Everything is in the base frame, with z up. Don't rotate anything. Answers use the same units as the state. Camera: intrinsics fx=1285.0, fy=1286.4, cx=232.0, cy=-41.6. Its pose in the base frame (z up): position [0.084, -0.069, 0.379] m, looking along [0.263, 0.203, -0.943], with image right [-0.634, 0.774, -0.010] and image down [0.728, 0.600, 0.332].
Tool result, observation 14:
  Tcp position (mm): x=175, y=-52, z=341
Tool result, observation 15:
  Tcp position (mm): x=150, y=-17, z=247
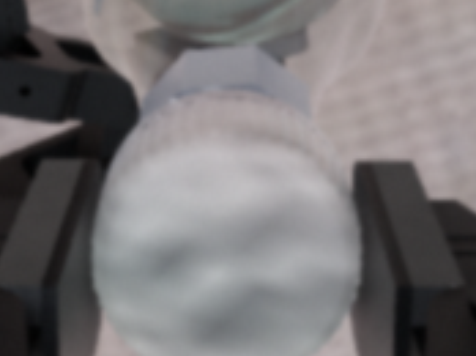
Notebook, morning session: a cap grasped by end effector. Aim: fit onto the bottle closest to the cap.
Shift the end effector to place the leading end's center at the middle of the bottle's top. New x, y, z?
x=152, y=-16, z=232
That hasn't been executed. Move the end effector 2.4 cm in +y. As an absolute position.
x=150, y=7, z=247
